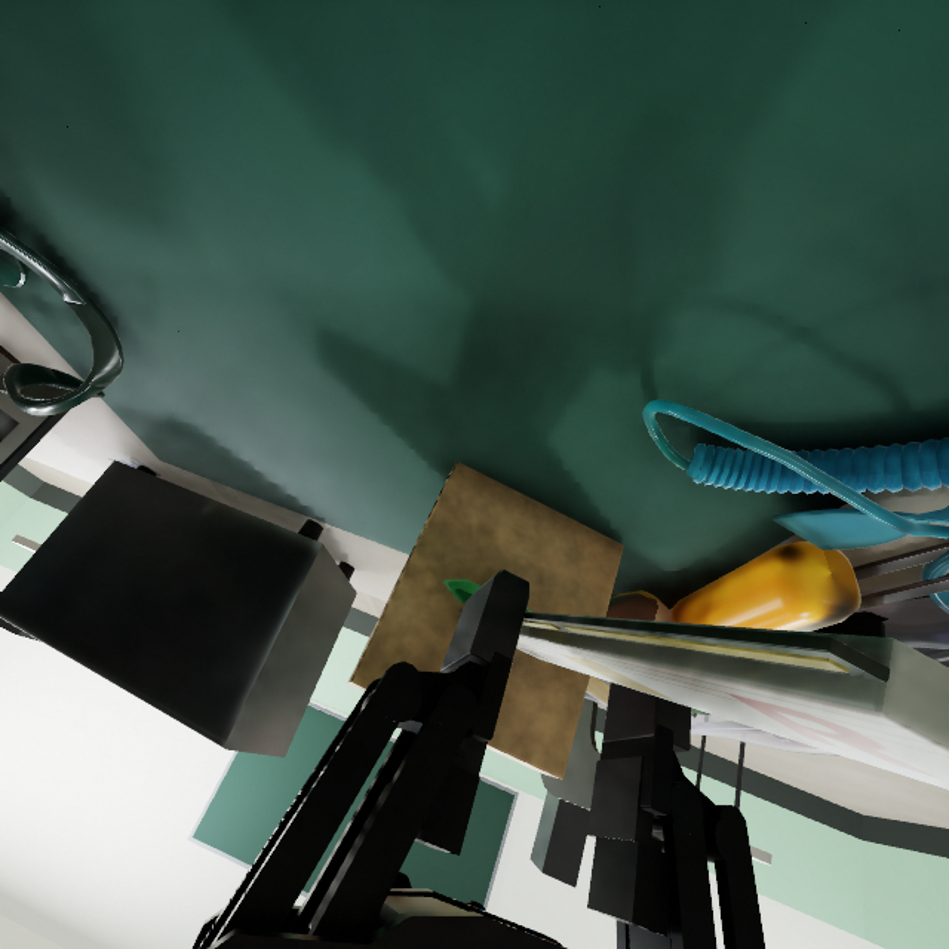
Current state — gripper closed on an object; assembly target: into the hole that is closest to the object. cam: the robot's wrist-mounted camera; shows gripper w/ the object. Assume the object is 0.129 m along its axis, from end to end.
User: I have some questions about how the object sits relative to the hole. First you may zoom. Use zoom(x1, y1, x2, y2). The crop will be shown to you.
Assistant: zoom(460, 350, 830, 720)
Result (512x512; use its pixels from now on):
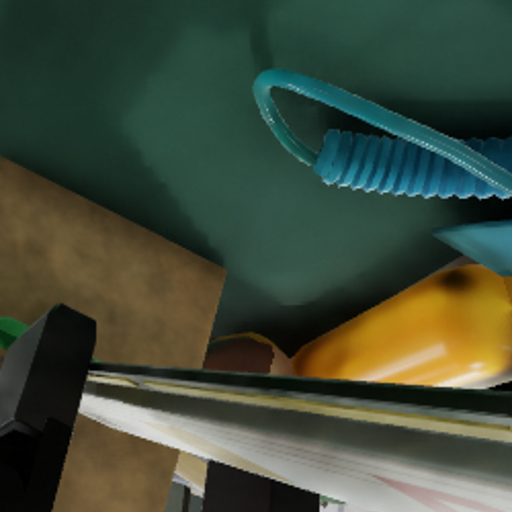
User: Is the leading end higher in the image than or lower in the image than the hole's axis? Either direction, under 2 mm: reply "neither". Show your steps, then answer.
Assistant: Leading end at (58, 387), hole at (45, 351)
Gap along the axis ≈ 2.5 mm
Pushed straight in, it lands at (55, 388)
Its miss has a component of 37.8 px down in the image
Scale that way ≈ 4.45 px/mm
Offset = 37.8 / 4.45 = 8.5 mm
So: lower
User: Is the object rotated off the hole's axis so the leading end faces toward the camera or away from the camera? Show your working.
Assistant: Leading end at (58, 387)
50 mm back along its center line: (147, 405)
If it were straight, that would be at (154, 349)
The difference has a component of 28.9 px toward the camera
At about 5.49 px/mm, that's 28.9 / 5.49 = 5.3 mm
Its tail end leans asin(5.3 / 50) = 6° that way, so its leading end points away from the camera
So: away
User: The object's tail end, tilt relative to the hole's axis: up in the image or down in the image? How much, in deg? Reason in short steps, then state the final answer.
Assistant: Leading end at (58, 387)
50 mm back along its center line: (147, 405)
If it were straight, that would be at (154, 349)
The difference has a component of 47.0 px down in the image
At about 6.48 px/mm, that's 47.0 / 6.48 = 7.3 mm
Its tail end leans asin(7.3 / 50) = 8° that way, so its leading end points up in the image
So: down, 8 degrees
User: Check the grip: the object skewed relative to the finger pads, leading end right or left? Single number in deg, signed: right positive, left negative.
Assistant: 0
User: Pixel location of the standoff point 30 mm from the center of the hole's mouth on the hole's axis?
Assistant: (90, 325)
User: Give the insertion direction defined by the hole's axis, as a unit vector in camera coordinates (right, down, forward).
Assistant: [-0.27, 0.40, 0.88]
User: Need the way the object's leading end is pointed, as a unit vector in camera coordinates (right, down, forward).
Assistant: [-0.23, 0.23, 0.94]
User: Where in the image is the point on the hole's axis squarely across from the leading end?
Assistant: (48, 349)
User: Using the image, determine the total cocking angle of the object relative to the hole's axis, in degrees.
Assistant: 10 degrees
